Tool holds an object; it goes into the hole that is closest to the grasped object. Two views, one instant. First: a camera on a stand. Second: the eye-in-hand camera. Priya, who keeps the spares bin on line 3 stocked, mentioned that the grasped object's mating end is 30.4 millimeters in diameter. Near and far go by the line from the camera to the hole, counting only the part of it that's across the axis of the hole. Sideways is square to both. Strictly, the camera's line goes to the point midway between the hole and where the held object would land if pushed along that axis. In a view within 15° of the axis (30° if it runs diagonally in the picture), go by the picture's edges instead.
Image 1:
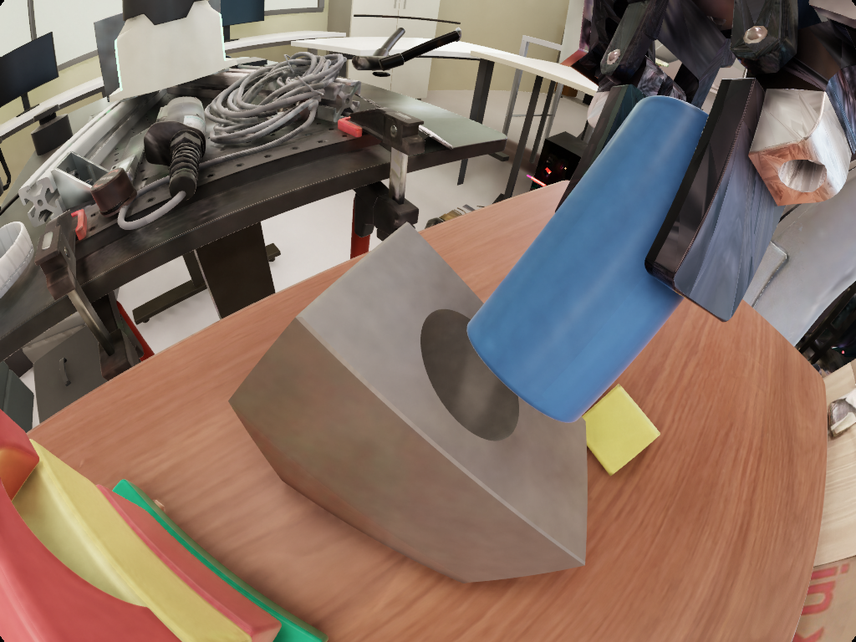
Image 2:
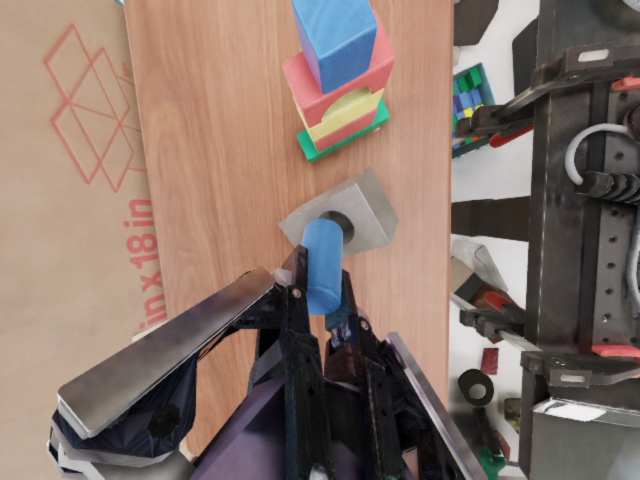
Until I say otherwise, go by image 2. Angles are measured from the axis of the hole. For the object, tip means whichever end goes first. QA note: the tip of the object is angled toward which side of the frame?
Left

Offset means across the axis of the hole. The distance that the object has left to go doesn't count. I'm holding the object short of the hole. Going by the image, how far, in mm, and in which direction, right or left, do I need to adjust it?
5 mm, right
